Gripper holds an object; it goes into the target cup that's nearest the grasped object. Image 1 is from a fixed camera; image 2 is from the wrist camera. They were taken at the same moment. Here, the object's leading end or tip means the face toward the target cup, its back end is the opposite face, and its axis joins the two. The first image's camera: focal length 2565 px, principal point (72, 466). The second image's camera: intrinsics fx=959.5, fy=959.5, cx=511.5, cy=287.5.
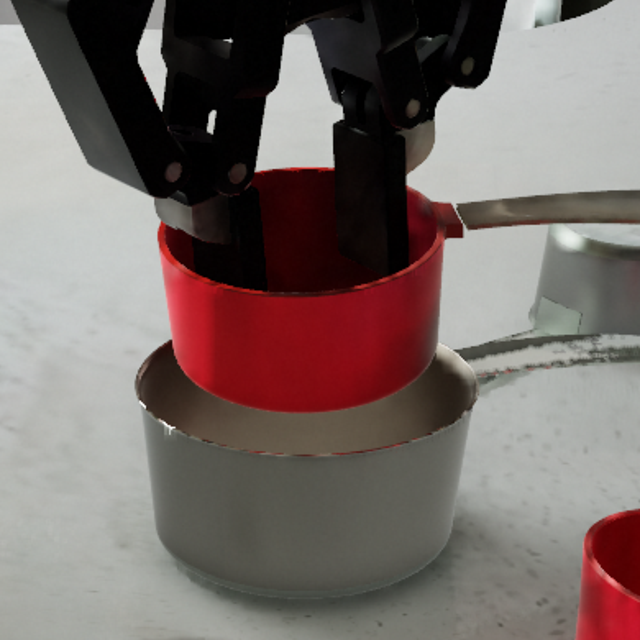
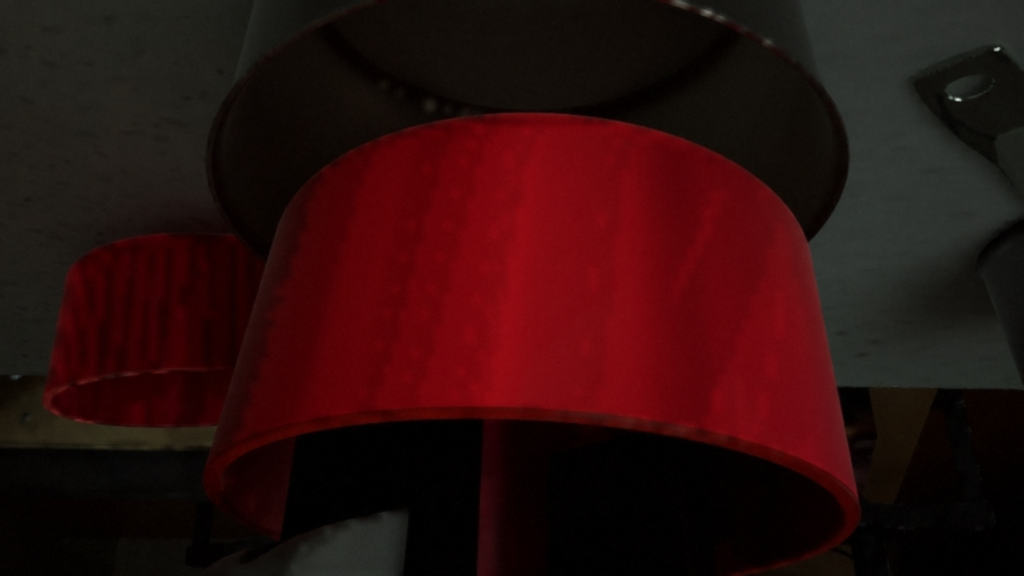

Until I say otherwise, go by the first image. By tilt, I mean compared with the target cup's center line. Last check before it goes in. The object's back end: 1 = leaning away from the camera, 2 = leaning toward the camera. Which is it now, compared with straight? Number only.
2
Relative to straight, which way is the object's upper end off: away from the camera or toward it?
Its upper end is off toward the camera.
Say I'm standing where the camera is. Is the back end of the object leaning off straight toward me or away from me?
Toward
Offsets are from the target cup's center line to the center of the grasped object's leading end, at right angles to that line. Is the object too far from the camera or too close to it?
Too far from the camera, by 1 mm.
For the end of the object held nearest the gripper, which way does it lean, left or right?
left
